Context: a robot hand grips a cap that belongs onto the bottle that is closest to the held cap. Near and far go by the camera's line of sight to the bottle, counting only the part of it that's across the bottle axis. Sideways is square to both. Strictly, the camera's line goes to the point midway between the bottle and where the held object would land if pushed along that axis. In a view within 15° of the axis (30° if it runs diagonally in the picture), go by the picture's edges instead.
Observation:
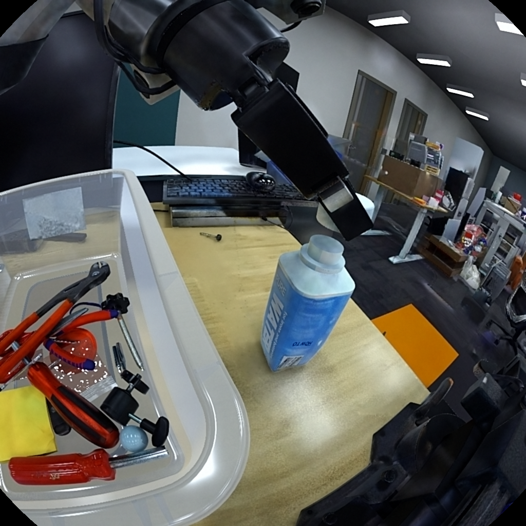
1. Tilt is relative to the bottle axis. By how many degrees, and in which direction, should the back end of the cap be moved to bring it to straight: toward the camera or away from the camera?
3°, away from the camera
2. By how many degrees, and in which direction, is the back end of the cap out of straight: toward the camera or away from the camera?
3°, toward the camera
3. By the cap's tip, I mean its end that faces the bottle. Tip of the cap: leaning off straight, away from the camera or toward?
Away
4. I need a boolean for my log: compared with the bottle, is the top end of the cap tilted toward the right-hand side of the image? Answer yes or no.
no
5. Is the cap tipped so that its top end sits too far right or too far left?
left
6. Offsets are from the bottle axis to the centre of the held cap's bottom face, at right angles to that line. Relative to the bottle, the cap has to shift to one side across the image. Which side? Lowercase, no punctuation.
left
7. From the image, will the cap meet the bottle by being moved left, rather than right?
Yes
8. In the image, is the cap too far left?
No
